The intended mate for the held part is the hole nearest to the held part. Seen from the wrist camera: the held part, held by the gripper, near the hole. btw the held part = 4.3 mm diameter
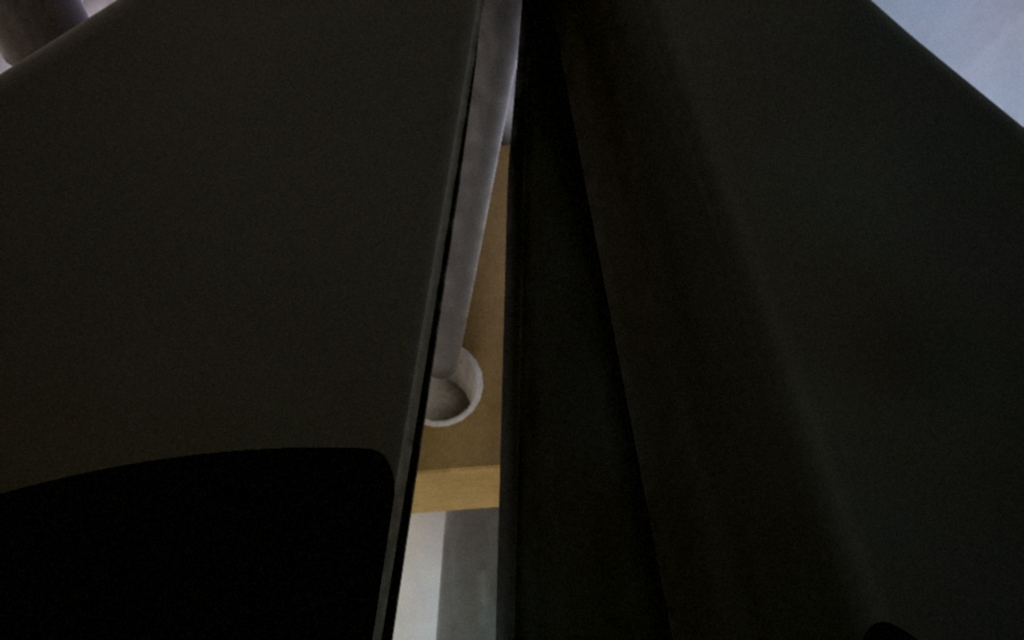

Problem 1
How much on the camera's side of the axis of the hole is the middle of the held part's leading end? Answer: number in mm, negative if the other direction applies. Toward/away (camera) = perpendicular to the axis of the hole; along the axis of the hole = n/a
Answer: -2
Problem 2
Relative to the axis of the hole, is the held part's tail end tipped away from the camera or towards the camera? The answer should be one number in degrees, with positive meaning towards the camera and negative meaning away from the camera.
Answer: -1
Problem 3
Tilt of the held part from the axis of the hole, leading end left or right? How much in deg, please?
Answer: 1 degree left
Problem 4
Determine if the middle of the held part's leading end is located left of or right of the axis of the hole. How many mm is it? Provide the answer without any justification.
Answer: 0 mm
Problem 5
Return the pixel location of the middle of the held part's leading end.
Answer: (440, 362)
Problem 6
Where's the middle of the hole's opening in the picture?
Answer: (437, 382)
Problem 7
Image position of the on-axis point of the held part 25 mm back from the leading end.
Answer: (454, 273)
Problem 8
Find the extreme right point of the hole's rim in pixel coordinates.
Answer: (477, 386)
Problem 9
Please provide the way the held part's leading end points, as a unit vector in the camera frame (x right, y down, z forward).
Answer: [-0.11, 0.40, 0.91]
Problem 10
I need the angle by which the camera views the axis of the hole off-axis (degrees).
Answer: 19
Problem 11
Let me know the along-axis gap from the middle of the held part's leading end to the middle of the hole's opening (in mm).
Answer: 1
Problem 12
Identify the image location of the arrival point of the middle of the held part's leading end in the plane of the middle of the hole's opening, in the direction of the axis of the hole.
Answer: (440, 365)
